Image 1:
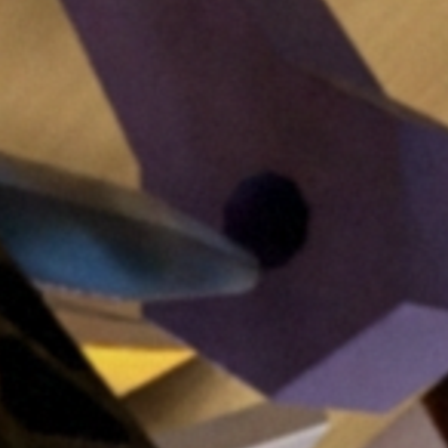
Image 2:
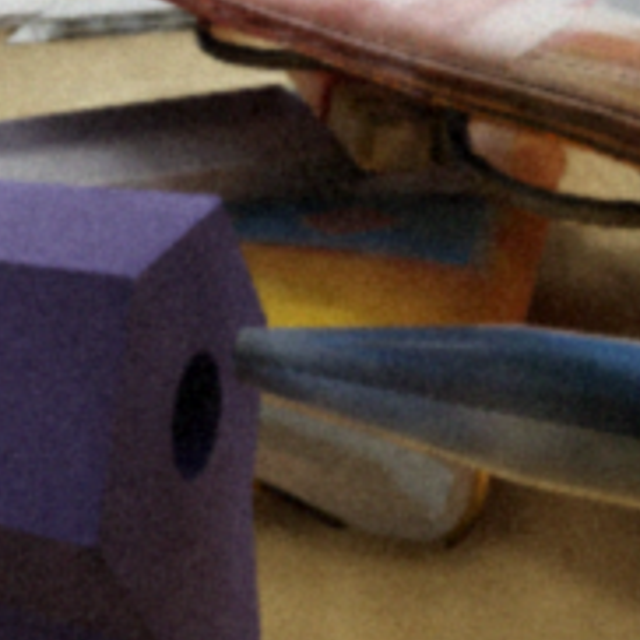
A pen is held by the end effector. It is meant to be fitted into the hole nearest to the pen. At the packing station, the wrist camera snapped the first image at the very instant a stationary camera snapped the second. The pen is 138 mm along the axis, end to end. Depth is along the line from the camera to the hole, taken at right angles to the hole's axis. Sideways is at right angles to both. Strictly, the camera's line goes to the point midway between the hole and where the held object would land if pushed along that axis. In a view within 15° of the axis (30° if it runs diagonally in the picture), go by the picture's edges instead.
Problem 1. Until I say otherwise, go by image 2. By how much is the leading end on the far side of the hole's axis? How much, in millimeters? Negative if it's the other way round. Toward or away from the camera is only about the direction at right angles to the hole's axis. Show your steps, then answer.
Image 2: leading end at (241, 355), hole at (197, 414)
Image 1: leading end at (241, 270), hole at (265, 221)
Let g be the gap along the axis, d the offset away from image 2's camera, and s the offset downward in image 2
s ≈ -4.7 mm
In image 2 it looks 2.7 mm out along the axis: 0.93 g + 0.37 d + 0.01 s = 2.7
In image 1 it looks 1.2 mm out along the axis: 0.51 g + 0.83 d + 0.23 s = 1.2
Solving: g = 2.5 mm, d = 1.2 mm
Final answer: 1.2
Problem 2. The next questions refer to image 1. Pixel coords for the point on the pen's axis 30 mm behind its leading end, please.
(42, 230)
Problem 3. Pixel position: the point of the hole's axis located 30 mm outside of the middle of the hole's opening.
(78, 176)
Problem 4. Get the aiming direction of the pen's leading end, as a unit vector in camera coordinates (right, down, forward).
[0.65, 0.23, 0.73]
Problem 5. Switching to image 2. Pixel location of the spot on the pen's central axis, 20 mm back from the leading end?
(525, 399)
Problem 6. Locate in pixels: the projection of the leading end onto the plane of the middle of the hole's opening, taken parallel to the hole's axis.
(210, 350)
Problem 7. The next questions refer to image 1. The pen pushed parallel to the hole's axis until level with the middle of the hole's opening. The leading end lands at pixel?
(255, 272)
